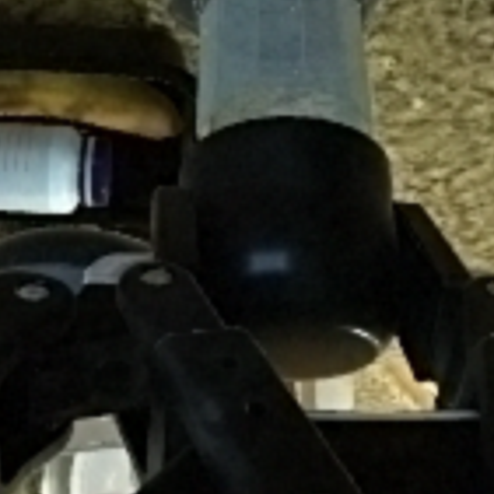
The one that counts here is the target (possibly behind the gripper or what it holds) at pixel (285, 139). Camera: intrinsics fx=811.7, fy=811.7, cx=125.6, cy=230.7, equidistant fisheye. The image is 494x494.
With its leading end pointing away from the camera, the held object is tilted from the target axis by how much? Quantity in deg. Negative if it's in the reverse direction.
-3
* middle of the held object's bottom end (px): (285, 176)
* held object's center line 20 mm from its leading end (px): (286, 259)
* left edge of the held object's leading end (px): (181, 177)
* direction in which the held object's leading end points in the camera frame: [0.08, -0.89, 0.44]
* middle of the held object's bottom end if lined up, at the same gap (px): (286, 177)
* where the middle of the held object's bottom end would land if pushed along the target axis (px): (285, 138)
